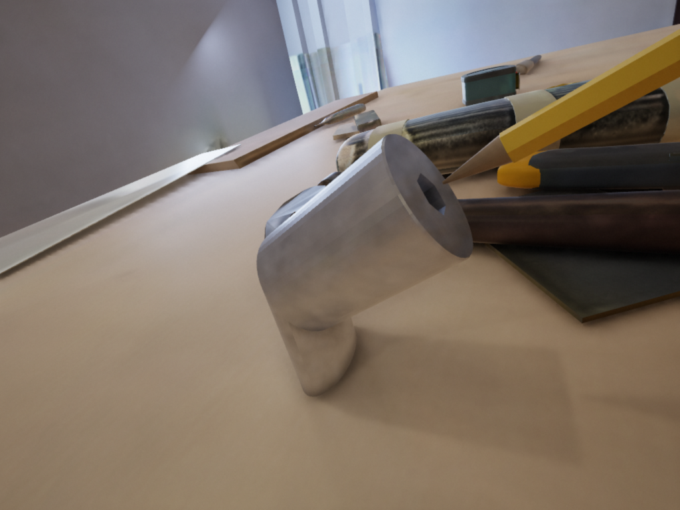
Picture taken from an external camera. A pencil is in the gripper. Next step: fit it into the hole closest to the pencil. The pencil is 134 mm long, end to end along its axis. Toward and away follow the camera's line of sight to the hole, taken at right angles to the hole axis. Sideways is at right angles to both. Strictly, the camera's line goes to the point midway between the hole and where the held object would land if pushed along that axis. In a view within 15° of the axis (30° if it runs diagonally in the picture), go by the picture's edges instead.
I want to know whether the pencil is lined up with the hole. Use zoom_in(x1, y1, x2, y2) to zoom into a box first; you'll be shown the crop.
zoom_in(400, 40, 570, 210)
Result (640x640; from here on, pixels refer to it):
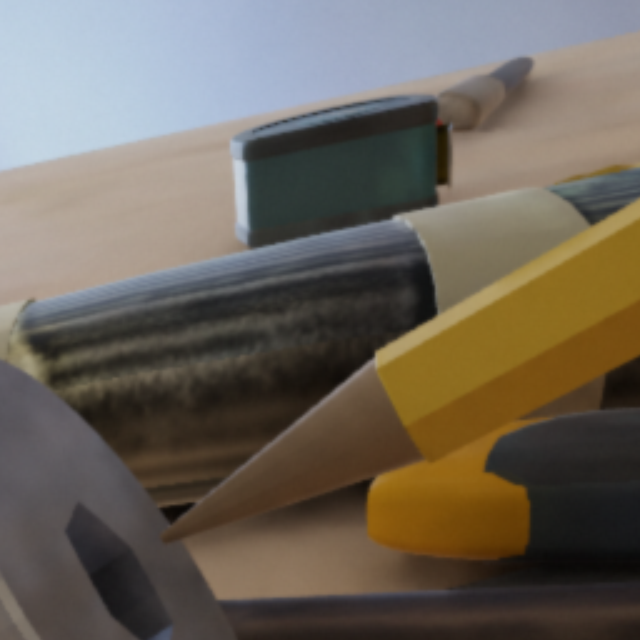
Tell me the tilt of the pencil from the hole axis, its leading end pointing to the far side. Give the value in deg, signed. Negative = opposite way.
0
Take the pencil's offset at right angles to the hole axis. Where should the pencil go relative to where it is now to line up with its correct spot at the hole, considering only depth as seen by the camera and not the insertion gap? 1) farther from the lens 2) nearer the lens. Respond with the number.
2
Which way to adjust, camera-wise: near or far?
Near.
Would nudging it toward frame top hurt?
Yes
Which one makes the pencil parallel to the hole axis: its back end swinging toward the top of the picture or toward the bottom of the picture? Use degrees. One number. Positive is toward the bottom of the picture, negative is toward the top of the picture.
-5
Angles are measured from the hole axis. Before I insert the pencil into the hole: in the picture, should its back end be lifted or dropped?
Lifted
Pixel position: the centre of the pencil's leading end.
(162,539)
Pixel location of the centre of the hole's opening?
(121,579)
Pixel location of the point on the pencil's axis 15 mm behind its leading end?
(384,417)
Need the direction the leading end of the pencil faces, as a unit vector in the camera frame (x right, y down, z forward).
[-0.74, 0.38, 0.56]
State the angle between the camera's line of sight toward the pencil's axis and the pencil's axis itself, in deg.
76°
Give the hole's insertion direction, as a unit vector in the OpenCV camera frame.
[-0.69, 0.45, 0.57]
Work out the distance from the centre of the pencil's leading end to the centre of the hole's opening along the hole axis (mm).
3.4 mm
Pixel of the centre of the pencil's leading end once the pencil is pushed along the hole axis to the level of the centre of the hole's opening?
(121,566)
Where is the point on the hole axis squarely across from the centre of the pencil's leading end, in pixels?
(163,551)
